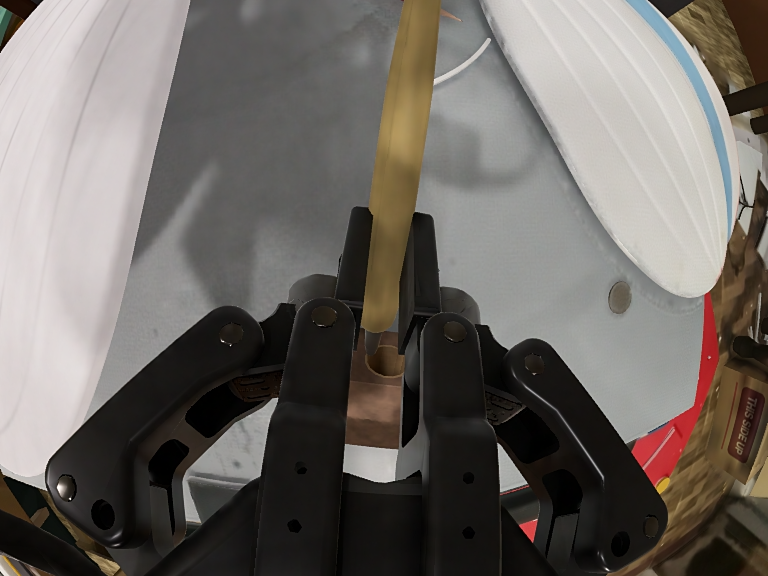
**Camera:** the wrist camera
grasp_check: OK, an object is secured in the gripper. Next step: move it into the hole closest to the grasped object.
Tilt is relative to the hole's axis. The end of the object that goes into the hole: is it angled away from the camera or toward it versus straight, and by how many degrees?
Away from the camera, 5°

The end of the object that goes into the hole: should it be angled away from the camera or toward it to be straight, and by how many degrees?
Toward the camera, 5°

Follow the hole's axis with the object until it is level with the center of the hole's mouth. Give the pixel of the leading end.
[370, 354]

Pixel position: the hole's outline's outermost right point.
[408, 364]

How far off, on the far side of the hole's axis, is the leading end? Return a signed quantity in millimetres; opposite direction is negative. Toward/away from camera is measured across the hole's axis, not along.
1.8

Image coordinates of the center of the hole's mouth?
[387, 360]

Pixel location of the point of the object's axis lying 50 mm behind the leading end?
[385, 249]

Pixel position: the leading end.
[370, 352]

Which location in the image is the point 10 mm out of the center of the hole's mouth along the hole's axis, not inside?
[391, 343]

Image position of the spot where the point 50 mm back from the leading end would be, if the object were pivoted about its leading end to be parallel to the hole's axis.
[386, 243]
